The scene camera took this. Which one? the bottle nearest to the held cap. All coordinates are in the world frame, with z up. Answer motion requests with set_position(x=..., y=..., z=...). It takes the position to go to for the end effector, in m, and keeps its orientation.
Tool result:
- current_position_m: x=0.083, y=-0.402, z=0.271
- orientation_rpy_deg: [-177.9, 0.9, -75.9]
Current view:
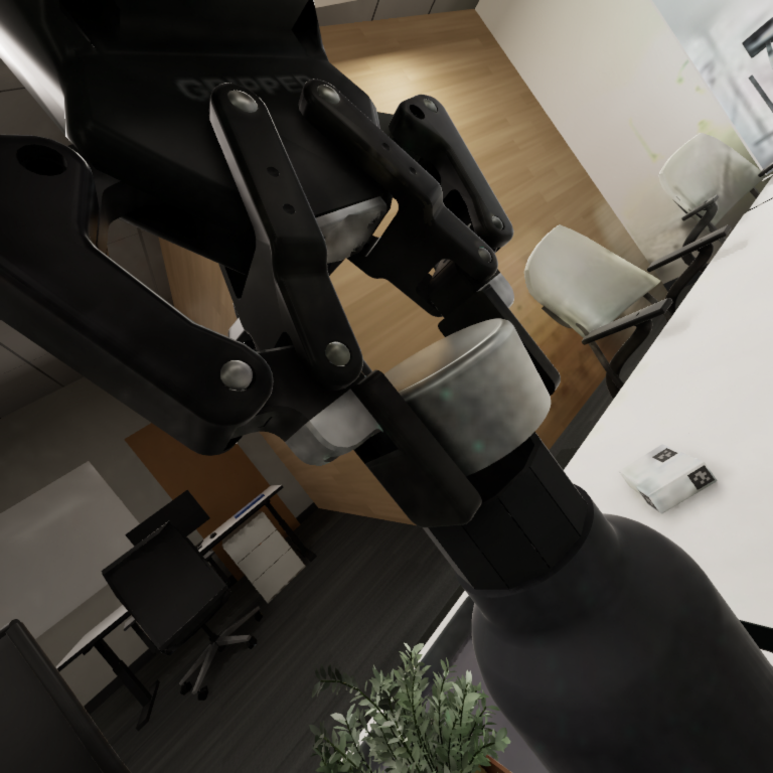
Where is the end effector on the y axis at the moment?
-0.402
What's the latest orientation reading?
[-177.9, 0.9, -75.9]
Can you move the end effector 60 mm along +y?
set_position(x=0.083, y=-0.342, z=0.271)
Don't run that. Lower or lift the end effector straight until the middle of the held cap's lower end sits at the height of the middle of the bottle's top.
set_position(x=0.083, y=-0.402, z=0.259)
